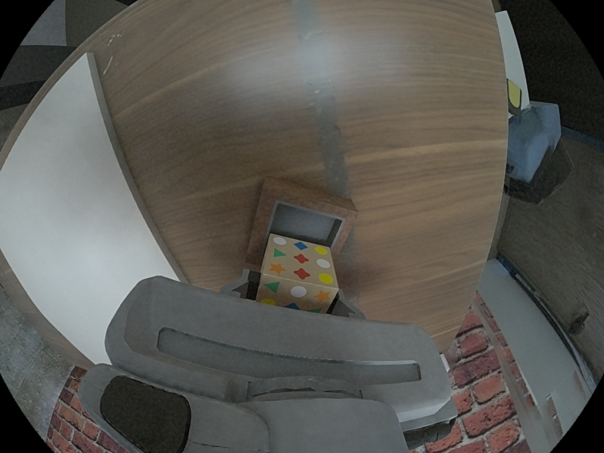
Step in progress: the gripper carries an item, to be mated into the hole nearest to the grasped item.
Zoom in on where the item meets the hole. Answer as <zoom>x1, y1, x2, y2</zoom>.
<zoom>200, 170, 360, 330</zoom>
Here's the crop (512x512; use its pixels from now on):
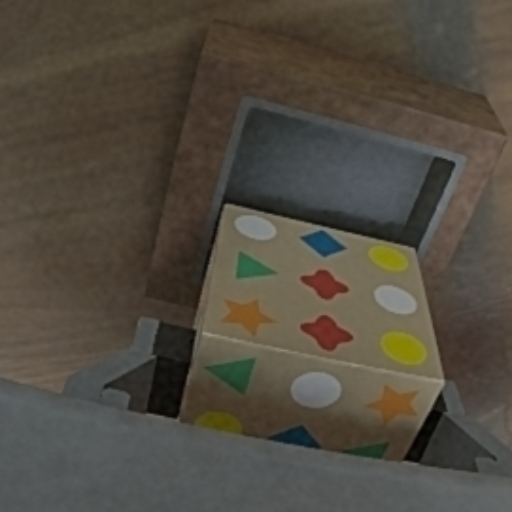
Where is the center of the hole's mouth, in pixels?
(323, 223)
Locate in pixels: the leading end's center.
(296, 301)
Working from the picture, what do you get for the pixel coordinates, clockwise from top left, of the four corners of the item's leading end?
(224, 201), (415, 246), (356, 384), (187, 348)
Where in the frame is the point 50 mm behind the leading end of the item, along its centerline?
(294, 429)
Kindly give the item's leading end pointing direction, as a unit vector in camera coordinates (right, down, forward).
[-0.03, -0.47, 0.88]
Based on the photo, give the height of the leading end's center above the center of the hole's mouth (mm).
2 mm
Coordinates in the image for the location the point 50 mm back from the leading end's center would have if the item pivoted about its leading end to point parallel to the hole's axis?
(297, 432)
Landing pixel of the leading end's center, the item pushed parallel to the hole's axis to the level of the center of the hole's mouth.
(296, 297)
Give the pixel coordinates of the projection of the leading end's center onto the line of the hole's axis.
(323, 227)
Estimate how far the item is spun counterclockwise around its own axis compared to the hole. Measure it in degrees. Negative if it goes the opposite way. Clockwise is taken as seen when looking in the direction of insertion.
+1
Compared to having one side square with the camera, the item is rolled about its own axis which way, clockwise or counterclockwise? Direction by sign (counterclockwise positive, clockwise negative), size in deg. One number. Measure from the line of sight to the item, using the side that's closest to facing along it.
-15
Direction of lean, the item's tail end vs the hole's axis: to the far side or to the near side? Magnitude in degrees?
Near side, 1°
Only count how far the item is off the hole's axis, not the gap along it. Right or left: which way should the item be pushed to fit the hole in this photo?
It should be pushed to the right.
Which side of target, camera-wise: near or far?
Far.
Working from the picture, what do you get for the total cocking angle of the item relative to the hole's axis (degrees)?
1°
